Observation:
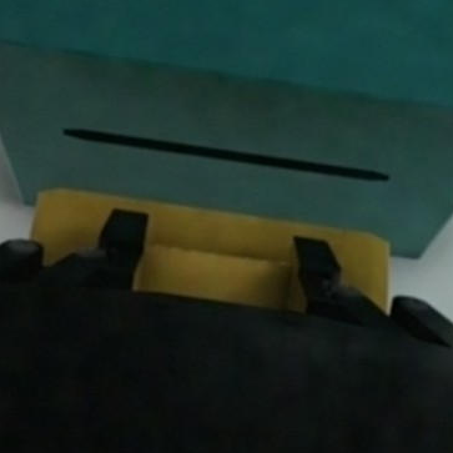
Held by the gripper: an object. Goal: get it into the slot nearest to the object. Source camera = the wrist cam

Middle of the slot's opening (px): [227, 155]
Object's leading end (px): [217, 215]
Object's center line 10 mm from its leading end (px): [212, 259]
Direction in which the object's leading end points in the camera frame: [0.09, -0.88, 0.46]
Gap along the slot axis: 17.6 mm
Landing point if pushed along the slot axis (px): [228, 139]
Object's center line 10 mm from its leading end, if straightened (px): [211, 261]

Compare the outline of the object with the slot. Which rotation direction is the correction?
Counterclockwise

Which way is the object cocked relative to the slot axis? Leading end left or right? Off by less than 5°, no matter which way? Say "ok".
ok

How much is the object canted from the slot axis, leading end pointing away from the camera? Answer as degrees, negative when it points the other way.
4.8

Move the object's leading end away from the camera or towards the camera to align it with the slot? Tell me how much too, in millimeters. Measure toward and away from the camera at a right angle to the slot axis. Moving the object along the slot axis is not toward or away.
7.4 mm away

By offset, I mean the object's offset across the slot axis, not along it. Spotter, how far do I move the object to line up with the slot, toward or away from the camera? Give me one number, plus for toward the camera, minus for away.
-7.4 mm
